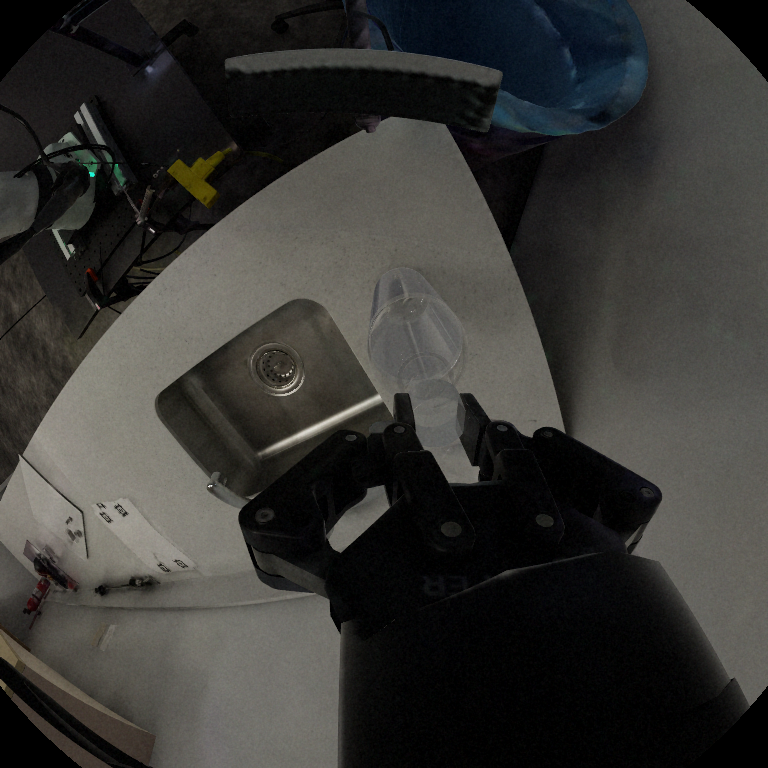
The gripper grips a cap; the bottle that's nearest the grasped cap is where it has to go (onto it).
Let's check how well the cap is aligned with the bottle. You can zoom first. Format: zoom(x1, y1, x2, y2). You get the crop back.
zoom(350, 330, 480, 460)
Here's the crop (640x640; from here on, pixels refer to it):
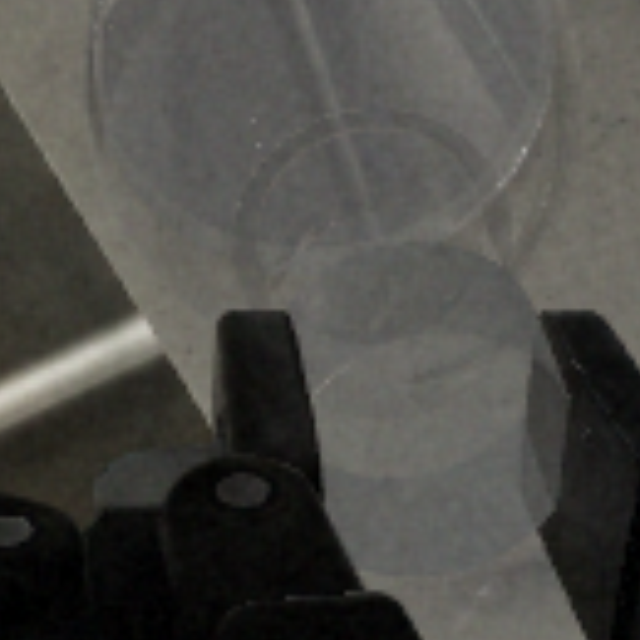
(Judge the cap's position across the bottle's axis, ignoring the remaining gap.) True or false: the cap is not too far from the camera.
False
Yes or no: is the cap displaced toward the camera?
No
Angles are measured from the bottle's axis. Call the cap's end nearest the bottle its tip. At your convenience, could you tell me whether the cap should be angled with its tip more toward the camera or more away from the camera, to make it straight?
Away
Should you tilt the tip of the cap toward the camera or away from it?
away
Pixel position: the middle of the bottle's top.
[374, 247]
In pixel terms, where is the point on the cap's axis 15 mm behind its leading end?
[426, 448]
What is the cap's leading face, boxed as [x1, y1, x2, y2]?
[265, 241, 543, 478]
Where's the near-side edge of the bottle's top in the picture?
[339, 118]
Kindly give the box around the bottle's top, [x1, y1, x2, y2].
[232, 113, 514, 371]
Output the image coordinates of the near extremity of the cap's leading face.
[374, 246]
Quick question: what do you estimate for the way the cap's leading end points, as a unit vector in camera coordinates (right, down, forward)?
[-0.01, -0.49, 0.87]
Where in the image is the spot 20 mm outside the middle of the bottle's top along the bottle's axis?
[396, 328]
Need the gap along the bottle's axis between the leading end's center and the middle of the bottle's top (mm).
21.9 mm
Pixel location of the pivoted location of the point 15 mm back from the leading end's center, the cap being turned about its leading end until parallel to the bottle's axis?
[425, 440]
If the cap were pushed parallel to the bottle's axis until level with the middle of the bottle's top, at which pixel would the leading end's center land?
[381, 273]
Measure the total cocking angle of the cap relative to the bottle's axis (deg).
3.6°
